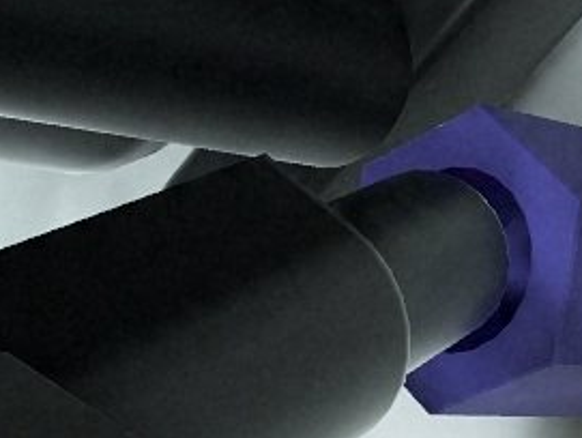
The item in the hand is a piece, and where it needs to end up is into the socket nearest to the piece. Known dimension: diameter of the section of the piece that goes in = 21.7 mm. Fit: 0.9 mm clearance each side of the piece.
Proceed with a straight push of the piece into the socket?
No. Tilt the piece's back end 17 degrees up in the image and 12 degrees away from the camera, pivoting on its leading end. Then push it straight in.
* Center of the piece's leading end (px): (432, 253)
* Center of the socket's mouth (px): (452, 259)
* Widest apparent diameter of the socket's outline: 187 px
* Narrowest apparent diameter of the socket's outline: 151 px
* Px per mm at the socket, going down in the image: 8.0
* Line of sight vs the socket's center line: 36 degrees
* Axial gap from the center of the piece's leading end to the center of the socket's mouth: 5.0 mm
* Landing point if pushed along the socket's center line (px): (456, 256)
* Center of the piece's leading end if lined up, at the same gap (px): (429, 256)
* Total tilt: 20 degrees
